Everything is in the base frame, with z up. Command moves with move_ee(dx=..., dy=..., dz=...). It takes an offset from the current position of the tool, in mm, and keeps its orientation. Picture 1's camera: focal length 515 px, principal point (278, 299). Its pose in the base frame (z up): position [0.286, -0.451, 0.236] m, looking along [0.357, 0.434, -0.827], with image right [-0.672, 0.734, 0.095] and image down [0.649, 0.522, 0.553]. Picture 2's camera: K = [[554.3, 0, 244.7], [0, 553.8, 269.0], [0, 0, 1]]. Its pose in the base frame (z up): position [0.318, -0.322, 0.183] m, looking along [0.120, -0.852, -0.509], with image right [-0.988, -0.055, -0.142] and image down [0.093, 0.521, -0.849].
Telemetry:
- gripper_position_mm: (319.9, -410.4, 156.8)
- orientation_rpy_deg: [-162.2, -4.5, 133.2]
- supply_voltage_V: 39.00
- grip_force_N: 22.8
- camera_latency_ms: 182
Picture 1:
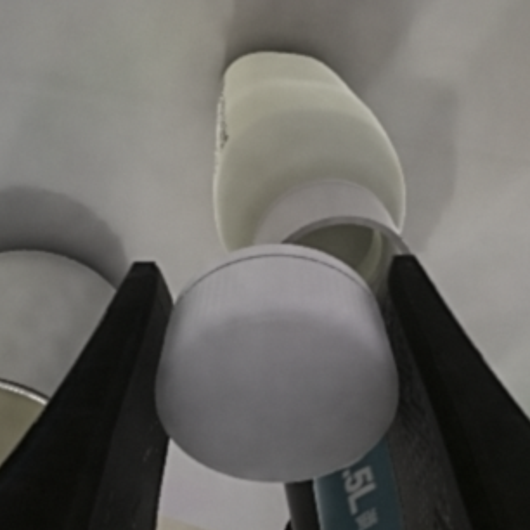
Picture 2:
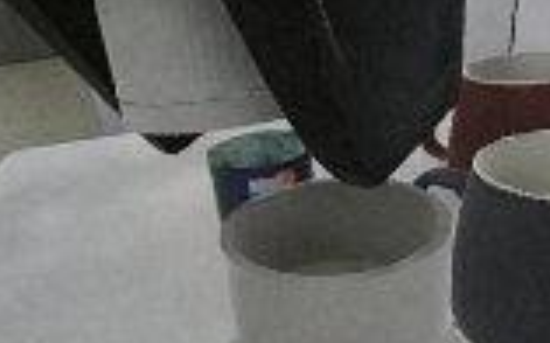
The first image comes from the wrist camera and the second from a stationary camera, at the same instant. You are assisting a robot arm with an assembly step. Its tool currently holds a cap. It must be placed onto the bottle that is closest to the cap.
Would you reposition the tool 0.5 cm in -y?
move_ee(dx=0.0, dy=-5.0, dz=0.0)
